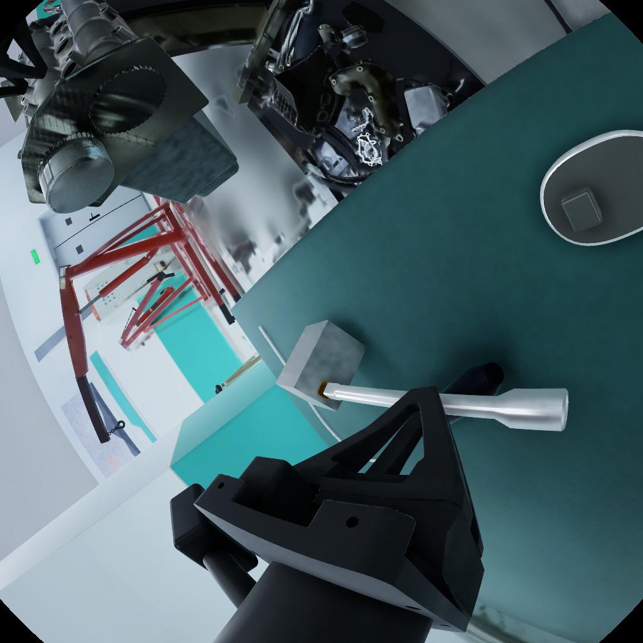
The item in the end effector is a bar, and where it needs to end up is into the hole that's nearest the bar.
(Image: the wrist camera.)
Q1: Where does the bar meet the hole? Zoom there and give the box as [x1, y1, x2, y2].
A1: [300, 340, 400, 440]
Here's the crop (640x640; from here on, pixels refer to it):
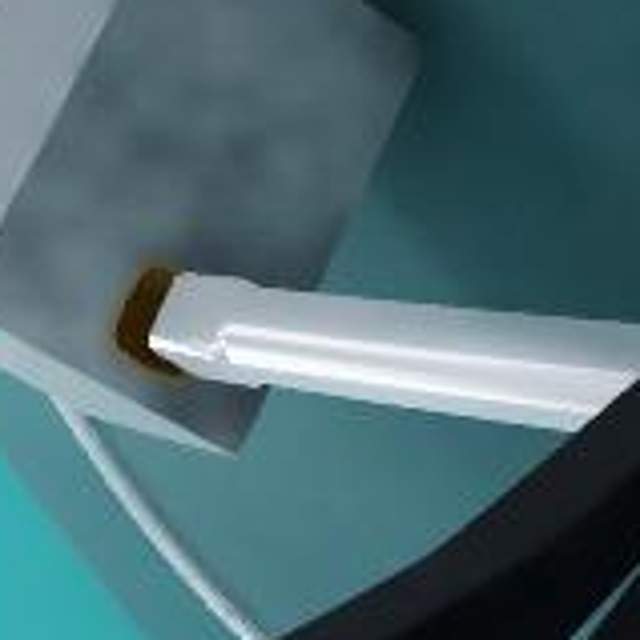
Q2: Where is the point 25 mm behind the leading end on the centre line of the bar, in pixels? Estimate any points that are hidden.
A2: (341, 345)
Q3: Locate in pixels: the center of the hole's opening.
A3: (166, 322)
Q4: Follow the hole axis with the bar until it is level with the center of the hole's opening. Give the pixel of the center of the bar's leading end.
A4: (172, 322)
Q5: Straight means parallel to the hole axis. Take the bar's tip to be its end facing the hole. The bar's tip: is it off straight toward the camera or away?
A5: Toward, by 10°.
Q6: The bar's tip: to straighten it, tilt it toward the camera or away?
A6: Away, by 10°.
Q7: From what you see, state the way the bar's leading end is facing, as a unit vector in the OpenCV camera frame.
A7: [-0.59, 0.10, 0.80]
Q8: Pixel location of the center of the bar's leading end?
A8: (186, 324)
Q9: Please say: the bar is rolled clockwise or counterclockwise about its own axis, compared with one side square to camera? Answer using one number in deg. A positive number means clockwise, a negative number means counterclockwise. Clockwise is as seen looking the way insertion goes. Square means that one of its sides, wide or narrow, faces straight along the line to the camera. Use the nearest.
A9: 19
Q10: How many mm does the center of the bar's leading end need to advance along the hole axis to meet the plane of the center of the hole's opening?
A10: 3 mm
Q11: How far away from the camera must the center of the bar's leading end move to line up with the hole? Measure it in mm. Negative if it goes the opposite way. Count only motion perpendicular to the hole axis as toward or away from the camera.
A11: -1
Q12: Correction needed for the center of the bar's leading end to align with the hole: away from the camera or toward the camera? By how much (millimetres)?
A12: 1 mm toward
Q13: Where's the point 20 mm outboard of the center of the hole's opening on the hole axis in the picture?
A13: (255, 336)
